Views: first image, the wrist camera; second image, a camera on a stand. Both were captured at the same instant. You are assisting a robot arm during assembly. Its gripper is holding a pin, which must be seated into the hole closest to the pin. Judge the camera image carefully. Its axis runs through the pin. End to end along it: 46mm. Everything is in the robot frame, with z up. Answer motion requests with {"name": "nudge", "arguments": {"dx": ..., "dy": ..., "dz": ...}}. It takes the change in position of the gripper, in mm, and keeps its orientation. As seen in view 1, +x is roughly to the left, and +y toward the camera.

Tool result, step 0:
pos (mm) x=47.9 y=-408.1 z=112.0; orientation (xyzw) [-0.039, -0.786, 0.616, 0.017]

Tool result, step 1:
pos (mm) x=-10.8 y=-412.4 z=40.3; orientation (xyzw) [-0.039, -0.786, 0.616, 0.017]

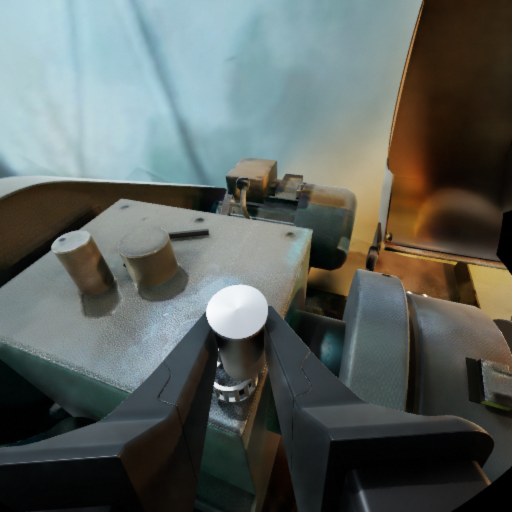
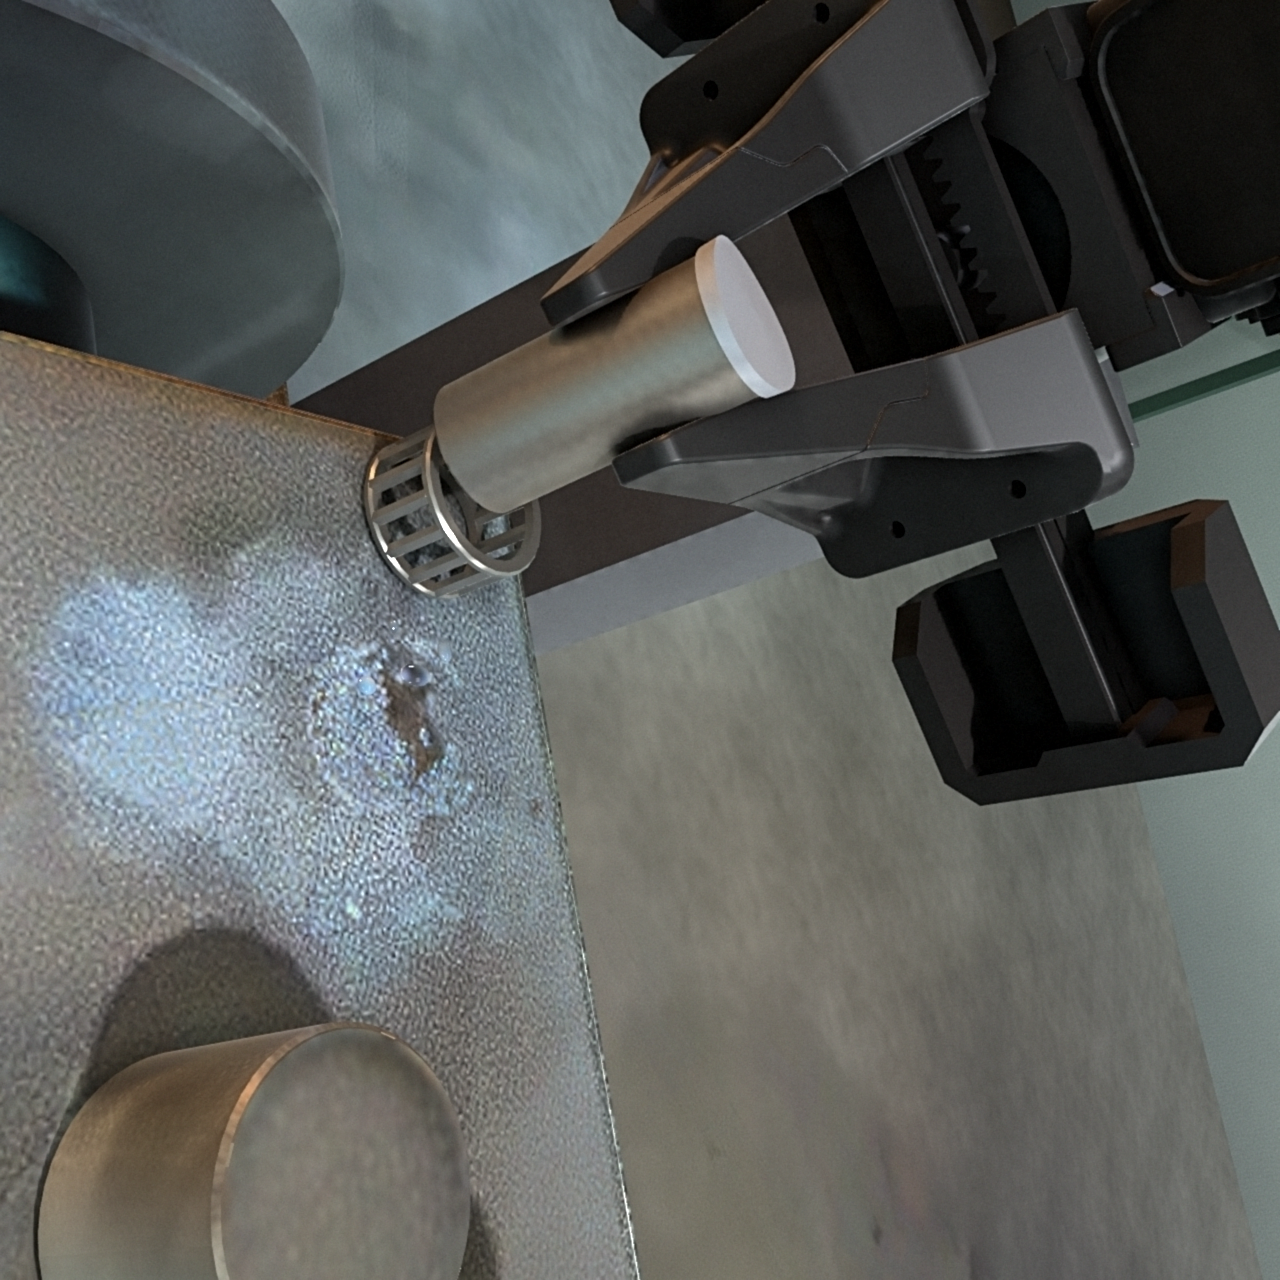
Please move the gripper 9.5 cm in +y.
{"name": "nudge", "arguments": {"dx": 0.0, "dy": 95.0, "dz": 0.0}}

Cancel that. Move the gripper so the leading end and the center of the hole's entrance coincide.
{"name": "nudge", "arguments": {"dx": 6.5, "dy": 0.8, "dz": -2.0}}
